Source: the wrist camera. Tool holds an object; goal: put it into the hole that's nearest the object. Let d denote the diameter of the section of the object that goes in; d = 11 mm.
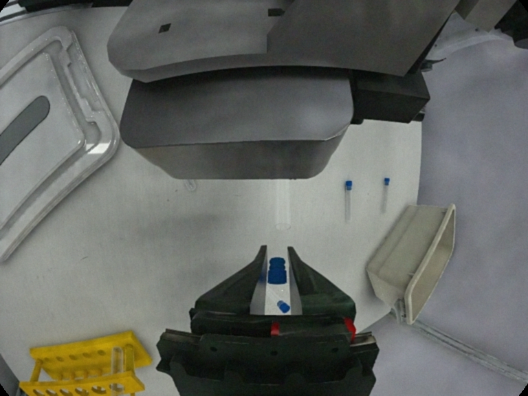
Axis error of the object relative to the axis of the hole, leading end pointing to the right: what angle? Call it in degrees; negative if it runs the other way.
0

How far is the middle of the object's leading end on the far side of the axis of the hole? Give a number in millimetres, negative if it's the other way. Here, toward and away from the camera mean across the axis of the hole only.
-5

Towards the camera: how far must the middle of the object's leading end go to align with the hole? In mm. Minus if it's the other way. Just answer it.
-5
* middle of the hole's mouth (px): (282, 226)
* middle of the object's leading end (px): (277, 259)
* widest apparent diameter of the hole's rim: 15 px
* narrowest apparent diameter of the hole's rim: 6 px
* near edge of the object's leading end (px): (277, 256)
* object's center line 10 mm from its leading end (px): (277, 273)
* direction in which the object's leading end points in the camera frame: [0.03, -0.86, 0.51]
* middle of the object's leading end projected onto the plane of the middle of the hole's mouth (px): (277, 224)
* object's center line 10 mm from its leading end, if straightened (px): (277, 273)
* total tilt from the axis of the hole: 2°
